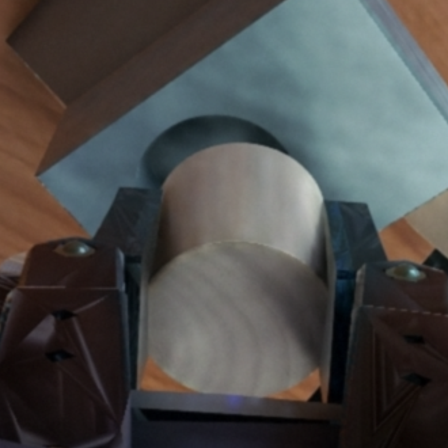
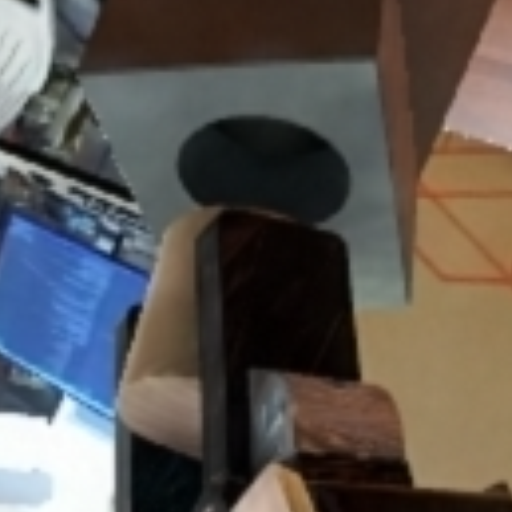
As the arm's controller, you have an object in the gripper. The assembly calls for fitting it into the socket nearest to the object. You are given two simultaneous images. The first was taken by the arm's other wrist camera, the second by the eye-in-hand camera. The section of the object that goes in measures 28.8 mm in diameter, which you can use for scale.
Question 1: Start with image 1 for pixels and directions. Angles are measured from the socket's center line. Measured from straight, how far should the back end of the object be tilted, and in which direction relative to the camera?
3°, toward the camera

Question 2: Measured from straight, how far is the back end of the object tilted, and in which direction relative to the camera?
3°, away from the camera

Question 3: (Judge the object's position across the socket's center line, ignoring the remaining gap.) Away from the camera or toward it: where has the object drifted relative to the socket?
Toward it

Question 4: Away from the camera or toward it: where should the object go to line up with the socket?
Away from it

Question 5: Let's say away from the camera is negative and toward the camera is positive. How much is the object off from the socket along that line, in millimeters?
+2 mm

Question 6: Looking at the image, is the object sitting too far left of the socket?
No
